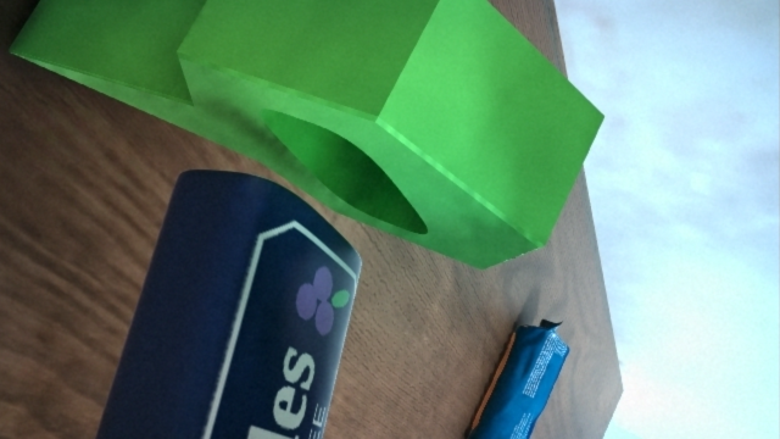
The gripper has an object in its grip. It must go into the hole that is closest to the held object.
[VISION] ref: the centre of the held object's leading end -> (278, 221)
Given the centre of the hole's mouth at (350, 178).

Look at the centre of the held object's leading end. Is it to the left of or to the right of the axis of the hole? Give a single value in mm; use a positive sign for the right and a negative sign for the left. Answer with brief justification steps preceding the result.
Leading end at (278, 221), hole at (350, 178)
Gap along the axis ≈ 11.8 mm
Pushed straight in, it lands at (312, 158)
Its miss has a component of 42.7 px to the left
Scale that way ≈ 6.09 px/mm
Offset = 42.7 / 6.09 = 7.0 mm
=> -7.0
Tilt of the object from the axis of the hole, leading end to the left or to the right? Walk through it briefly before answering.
Leading end at (278, 221)
30 mm back along its center line: (229, 406)
If it were straight, that would be at (187, 390)
The difference has a component of 44.5 px to the right
At about 6.58 px/mm, that's 44.5 / 6.58 = 6.8 mm
Its rear end leans asin(6.8 / 30) = 13° that way, so its leading end points to the left
=> Left
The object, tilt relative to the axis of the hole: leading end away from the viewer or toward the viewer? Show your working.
If it were straight, the object would be seen about 82° from end-on
It's seen about 73° from end-on
Its rear end leans 82 - 73 = 9° toward the viewer, so its leading end points away from the viewer
=> Away
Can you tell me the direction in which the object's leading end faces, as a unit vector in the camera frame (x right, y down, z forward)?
[0.20, -0.93, 0.32]
